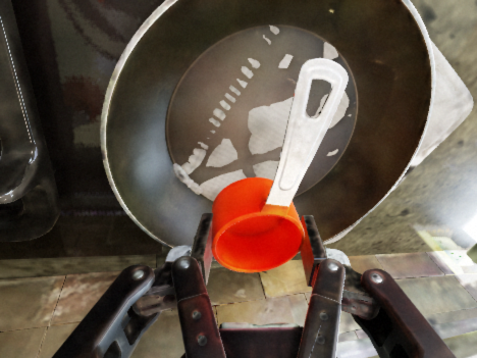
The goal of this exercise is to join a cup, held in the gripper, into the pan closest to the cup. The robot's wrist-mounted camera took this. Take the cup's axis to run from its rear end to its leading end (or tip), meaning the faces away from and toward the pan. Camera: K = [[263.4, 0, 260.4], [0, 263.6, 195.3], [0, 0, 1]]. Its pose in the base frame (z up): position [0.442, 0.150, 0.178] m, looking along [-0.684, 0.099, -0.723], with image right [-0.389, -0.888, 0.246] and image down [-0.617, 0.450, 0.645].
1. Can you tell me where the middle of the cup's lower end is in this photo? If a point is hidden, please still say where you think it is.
(251, 207)

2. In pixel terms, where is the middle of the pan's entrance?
(283, 166)

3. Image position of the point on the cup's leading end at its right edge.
(288, 193)

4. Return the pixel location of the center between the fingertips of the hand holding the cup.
(257, 222)

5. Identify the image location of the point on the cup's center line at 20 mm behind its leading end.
(256, 230)

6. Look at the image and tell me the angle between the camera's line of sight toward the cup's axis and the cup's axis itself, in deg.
45

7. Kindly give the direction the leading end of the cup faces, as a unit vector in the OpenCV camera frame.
[-0.16, -0.66, 0.74]

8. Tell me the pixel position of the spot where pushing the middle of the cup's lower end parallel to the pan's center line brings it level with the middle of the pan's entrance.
(249, 199)

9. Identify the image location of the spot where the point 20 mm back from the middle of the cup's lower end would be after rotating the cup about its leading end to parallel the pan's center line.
(259, 229)

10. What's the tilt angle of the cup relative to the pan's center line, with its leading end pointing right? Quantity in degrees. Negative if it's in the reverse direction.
5

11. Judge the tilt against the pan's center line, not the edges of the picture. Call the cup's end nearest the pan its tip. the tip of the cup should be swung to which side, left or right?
left

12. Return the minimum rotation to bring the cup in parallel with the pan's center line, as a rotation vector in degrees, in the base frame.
[5, -2, 0]

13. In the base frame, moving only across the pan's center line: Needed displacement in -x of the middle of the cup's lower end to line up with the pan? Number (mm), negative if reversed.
-13

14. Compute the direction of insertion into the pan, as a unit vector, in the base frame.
[0.00, 0.00, -1.00]

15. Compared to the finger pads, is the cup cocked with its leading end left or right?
left

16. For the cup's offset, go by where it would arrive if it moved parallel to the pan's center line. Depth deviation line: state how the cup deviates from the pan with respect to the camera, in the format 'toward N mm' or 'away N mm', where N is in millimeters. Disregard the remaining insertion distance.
away 15 mm

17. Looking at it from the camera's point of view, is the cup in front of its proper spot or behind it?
behind
